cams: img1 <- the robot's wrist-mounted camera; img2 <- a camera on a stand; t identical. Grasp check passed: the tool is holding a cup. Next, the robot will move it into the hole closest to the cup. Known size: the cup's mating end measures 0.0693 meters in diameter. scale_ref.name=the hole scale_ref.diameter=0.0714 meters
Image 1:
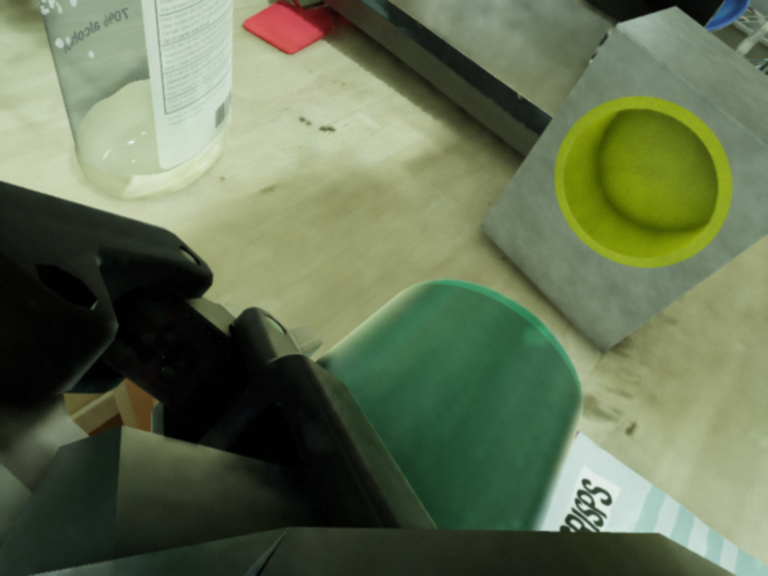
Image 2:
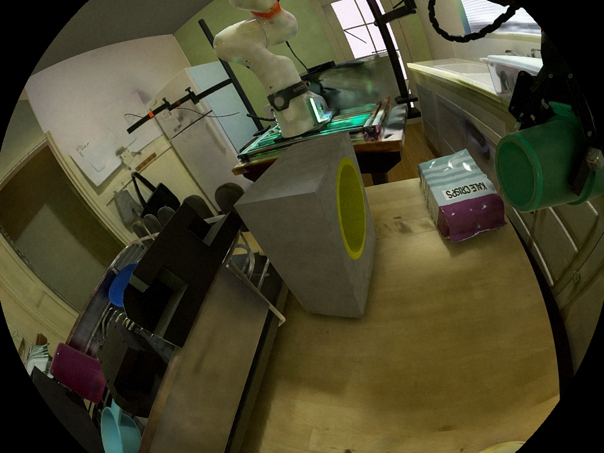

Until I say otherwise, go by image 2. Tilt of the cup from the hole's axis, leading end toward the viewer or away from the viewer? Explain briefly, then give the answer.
Leading end at [514, 174]
20 mm back along its center line: [529, 170]
If it were straight, that would be at [531, 173]
The difference has a component of 1.6 px away from the viewer
At about 0.54 px/mm, that's 1.6 / 0.54 = 3.0 mm
Its rear end leans asin(3.0 / 20) = 9° that way, so its leading end points toward the viewer
So: Toward
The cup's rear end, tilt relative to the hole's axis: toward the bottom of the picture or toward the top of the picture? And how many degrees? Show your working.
Leading end at [514, 174]
20 mm back along its center line: [529, 170]
If it were straight, that would be at [531, 173]
The difference has a component of 3.6 px toward the top of the picture
At about 1.22 px/mm, that's 3.6 / 1.22 = 3.0 mm
Its rear end leans asin(3.0 / 20) = 9° that way, so its leading end points toward the bottom of the picture
So: 9° up
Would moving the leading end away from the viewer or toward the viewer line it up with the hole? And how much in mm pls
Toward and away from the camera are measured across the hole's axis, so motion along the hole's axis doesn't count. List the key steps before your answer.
Image 2: leading end at [514, 174], hole at [354, 208]
Image 1: leading end at [477, 366], hole at [632, 187]
Let g be the gap along the axis, d the offset away from image 2's camera, and s the offset downward in image 2
s ≈ -16.8 mm
In image 2 it looks 140.4 mm out along the axis: 0.97 g + 0.26 d + 0.01 s = 140.4
In image 1 it looks 18.7 mm across the axis (down is positive): 0.94 d - 0.35 s = 18.7
Solving: g = 141.3 mm, d = 13.6 mm
So: 13.6 mm toward
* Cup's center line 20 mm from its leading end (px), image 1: [444, 411]
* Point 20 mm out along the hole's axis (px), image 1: [611, 201]
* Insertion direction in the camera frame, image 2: [-0.87, 0.06, 0.49]
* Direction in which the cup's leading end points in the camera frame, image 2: [-0.90, 0.23, 0.36]
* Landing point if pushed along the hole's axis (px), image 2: [356, 187]
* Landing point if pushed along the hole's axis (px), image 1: [677, 207]
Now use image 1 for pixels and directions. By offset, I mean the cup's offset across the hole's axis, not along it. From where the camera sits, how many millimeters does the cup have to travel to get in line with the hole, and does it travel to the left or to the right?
21.5 mm, to the left
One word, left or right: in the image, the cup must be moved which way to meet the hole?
left
